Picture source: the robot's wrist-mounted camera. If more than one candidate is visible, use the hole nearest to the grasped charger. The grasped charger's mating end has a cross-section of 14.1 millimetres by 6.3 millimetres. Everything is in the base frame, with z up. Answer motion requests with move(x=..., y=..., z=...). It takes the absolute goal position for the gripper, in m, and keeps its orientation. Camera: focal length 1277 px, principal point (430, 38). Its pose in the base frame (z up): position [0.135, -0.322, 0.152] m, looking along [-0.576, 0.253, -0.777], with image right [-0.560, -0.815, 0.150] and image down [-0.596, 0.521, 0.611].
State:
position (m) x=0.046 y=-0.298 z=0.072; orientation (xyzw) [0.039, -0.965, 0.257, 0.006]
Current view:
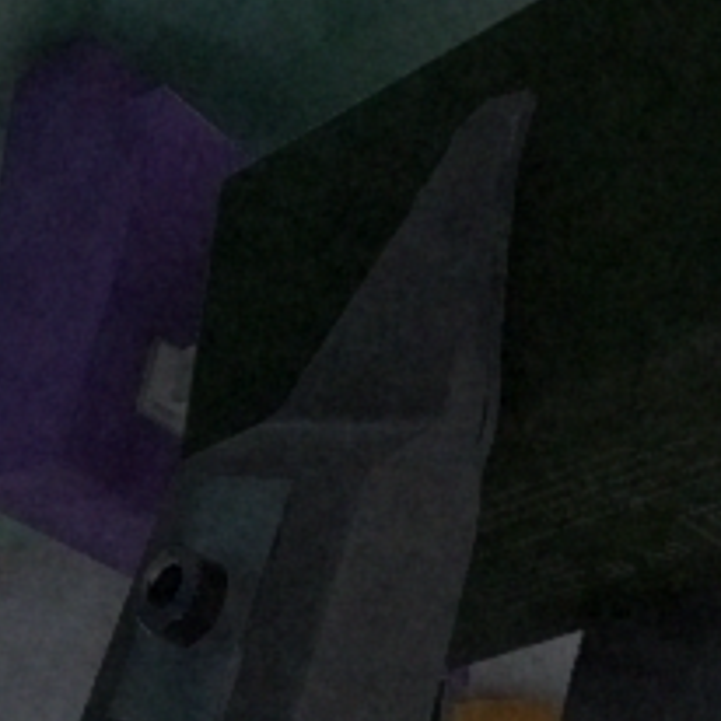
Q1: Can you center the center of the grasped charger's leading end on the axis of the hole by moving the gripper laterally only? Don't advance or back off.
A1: move(x=0.045, y=-0.298, z=0.071)
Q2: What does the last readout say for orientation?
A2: [0.039, -0.965, 0.257, 0.006]
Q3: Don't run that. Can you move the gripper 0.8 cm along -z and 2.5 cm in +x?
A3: move(x=0.071, y=-0.298, z=0.064)
